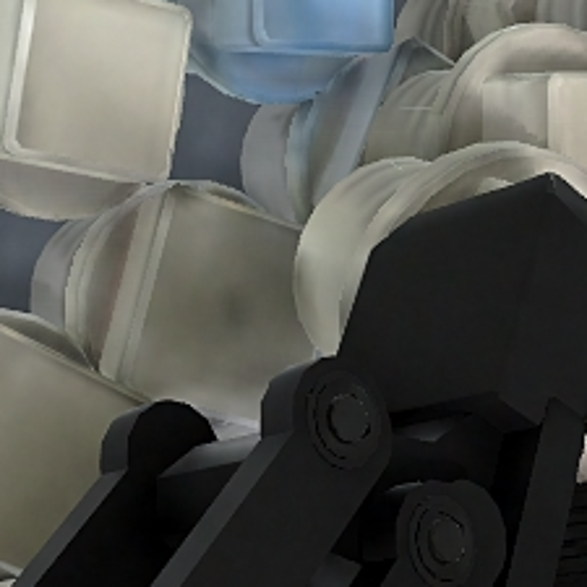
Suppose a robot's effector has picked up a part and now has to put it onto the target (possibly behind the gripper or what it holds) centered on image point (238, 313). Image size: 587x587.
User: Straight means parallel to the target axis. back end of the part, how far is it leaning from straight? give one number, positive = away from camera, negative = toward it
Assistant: -3°
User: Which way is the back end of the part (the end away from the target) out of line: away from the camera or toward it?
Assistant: Toward it
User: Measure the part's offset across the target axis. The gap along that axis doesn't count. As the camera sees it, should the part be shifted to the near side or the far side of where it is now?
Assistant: the near side
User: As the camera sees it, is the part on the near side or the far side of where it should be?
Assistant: the far side
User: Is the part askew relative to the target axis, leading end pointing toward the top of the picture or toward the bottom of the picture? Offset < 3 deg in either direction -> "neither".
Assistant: up
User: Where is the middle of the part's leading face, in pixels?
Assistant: [386, 265]
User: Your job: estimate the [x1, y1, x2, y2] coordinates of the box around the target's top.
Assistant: [117, 178, 350, 440]
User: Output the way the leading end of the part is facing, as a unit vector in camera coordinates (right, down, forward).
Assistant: [-0.53, -0.25, 0.81]
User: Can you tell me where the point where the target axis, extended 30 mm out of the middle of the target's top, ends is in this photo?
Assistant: [421, 336]
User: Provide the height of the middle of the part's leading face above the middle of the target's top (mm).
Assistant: 22.0
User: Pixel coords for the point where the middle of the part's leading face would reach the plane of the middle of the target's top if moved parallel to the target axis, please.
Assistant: [257, 255]
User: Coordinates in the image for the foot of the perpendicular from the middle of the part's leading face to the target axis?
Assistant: [367, 329]
